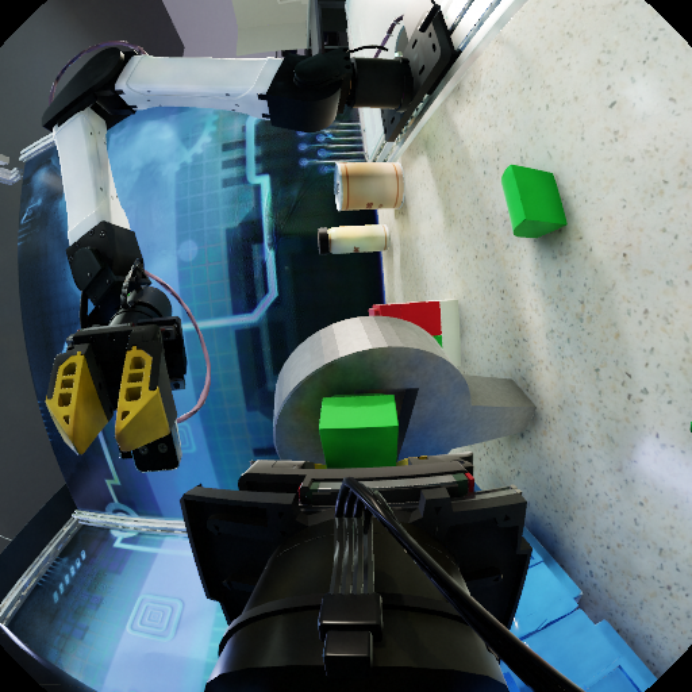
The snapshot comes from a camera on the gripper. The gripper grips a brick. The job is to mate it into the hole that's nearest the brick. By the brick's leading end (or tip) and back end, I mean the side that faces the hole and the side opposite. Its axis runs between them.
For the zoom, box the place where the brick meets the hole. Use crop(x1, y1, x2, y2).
crop(260, 360, 480, 580)
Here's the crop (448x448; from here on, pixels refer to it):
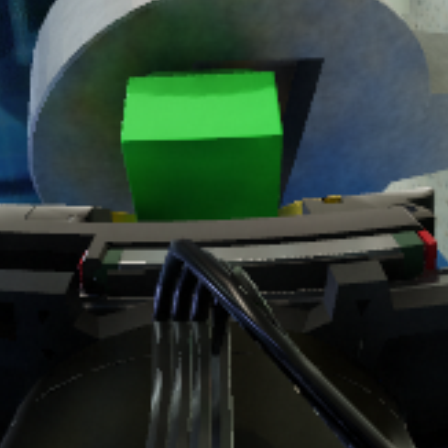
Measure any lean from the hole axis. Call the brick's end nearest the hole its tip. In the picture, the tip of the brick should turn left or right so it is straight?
left
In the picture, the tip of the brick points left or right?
right
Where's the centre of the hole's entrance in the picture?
[240, 155]
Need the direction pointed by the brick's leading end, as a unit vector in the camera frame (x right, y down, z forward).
[0.02, -0.53, 0.85]
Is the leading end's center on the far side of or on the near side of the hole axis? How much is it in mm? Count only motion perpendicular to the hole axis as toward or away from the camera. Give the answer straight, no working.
Near side, 6.9 mm
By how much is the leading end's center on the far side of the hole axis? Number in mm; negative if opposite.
-6.9
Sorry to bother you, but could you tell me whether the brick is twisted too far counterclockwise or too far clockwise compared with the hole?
Counterclockwise
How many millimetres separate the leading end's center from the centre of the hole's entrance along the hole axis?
3.0 mm
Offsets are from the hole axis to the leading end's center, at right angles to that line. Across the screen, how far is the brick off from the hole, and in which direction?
8.2 mm to the left
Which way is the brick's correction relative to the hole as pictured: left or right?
Right
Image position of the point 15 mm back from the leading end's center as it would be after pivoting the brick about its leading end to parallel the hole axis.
[218, 199]
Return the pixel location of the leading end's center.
[206, 155]
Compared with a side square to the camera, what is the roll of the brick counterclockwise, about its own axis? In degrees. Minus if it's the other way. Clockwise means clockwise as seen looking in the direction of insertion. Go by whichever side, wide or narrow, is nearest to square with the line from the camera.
1.9
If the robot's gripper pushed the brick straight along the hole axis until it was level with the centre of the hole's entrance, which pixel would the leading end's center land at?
[204, 147]
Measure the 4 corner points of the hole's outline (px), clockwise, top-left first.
[193, 61], [324, 58], [274, 225], [168, 233]
